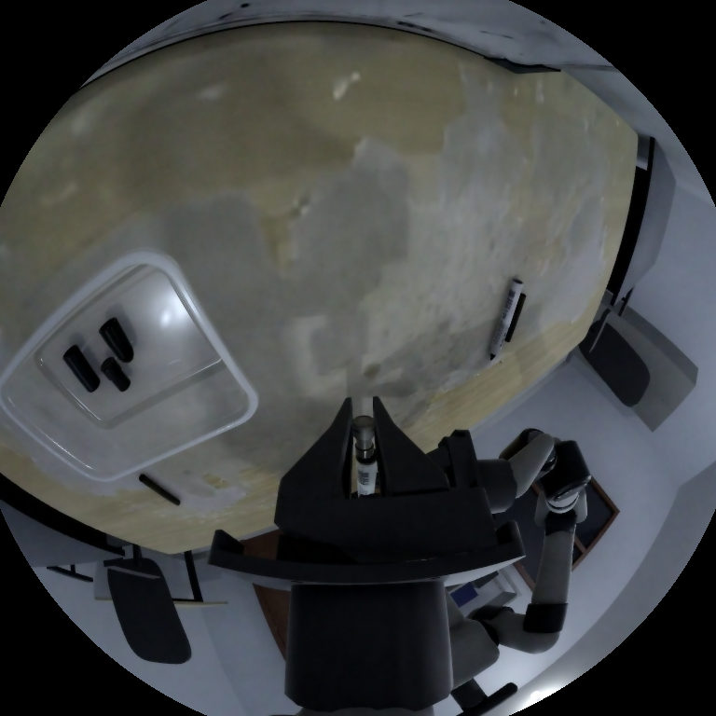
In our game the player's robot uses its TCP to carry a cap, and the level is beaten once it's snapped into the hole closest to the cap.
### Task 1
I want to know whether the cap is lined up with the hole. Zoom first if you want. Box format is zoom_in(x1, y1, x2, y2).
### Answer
zoom_in(310, 390, 410, 490)
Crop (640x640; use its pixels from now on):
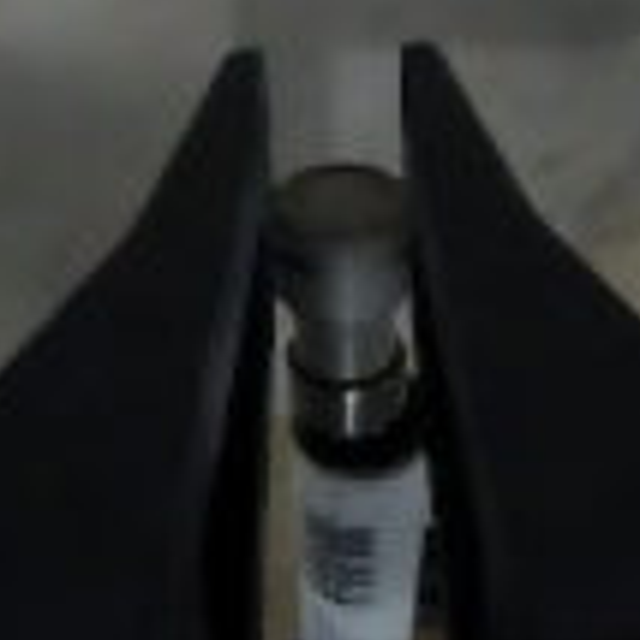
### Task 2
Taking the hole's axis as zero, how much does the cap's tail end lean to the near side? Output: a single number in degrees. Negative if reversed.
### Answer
-21.3
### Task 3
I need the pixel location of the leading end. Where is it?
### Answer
[346, 398]
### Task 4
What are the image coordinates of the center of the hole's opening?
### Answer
[362, 416]
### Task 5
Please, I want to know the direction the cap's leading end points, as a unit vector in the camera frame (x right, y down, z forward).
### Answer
[0.03, 0.93, 0.36]
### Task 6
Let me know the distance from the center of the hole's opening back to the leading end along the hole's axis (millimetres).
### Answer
4.7 mm
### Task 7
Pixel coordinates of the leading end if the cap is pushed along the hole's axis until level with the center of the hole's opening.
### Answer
[346, 419]
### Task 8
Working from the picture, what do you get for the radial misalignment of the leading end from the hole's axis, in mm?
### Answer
1.6 mm
